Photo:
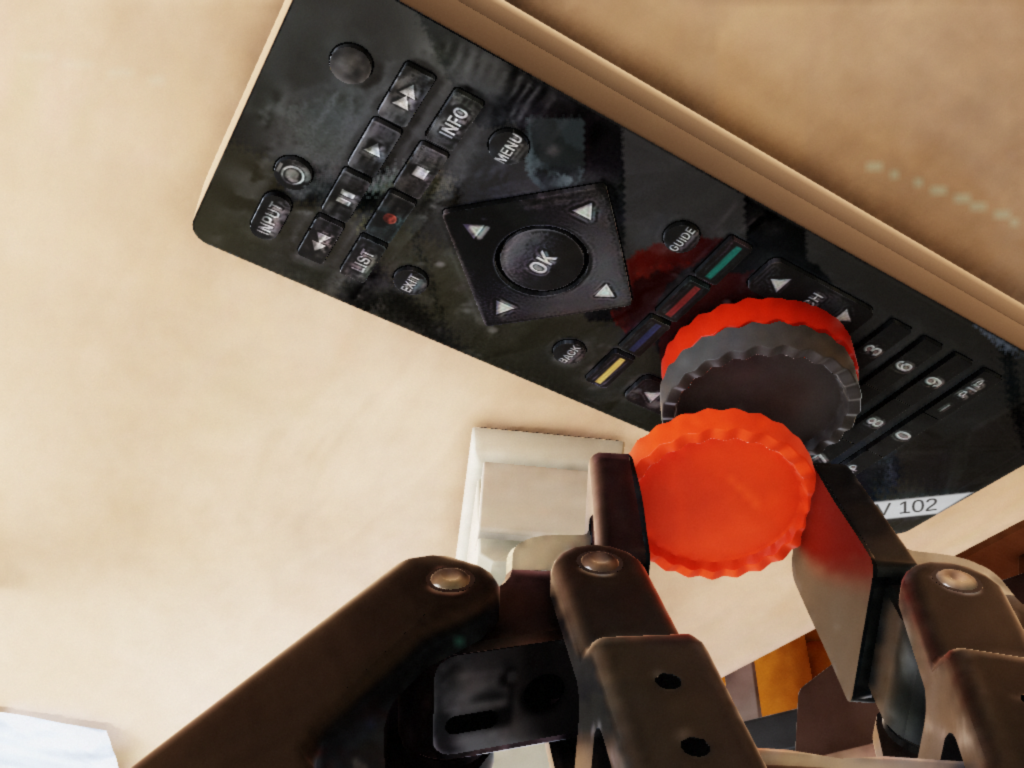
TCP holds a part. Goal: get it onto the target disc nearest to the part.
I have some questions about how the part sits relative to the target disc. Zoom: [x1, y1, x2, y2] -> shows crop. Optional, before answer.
[380, 208, 940, 768]
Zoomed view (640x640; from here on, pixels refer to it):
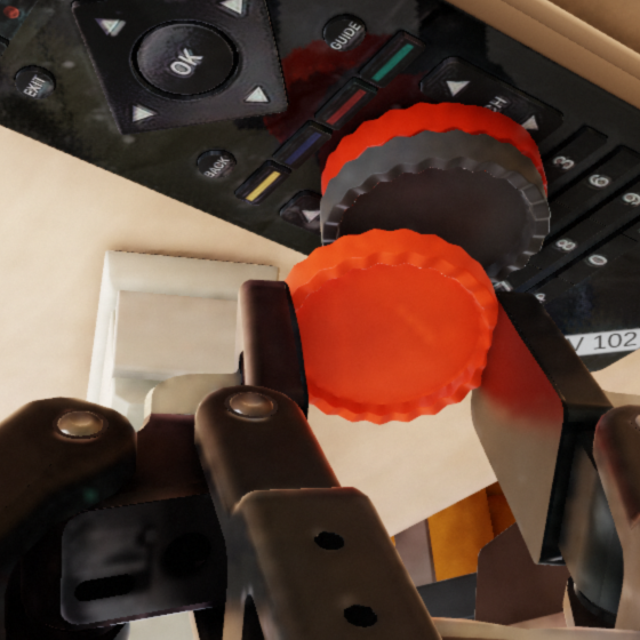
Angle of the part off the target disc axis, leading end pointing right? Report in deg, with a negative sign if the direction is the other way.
-2.8
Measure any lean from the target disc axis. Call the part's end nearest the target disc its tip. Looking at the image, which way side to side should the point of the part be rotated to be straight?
Right
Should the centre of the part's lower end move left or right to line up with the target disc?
right
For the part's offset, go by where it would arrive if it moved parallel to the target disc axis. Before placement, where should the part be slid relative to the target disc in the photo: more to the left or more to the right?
It should be slid more to the right.
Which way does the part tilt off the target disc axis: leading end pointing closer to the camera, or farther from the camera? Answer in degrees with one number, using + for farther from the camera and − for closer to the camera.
13.7
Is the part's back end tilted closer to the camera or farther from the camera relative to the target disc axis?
closer
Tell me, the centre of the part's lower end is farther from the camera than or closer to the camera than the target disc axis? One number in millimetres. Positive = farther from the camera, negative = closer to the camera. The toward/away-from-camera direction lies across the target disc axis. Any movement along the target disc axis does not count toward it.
6.3
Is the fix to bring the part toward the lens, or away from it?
Toward the lens, 6.3 mm.
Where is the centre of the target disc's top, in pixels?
(434, 236)
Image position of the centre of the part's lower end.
(381, 315)
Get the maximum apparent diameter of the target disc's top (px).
231
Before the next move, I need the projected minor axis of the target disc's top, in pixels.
139
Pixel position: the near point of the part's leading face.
(366, 228)
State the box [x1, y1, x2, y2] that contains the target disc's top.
[322, 160, 551, 301]
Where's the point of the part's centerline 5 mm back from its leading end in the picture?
(385, 338)
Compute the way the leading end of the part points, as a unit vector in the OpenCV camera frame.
[0.05, -0.58, 0.82]
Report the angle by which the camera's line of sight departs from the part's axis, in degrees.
41.7
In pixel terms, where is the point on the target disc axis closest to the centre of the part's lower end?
(442, 283)
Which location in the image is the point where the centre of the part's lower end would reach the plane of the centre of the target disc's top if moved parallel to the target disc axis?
(376, 269)
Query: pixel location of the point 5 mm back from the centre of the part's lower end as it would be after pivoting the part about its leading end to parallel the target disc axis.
(384, 344)
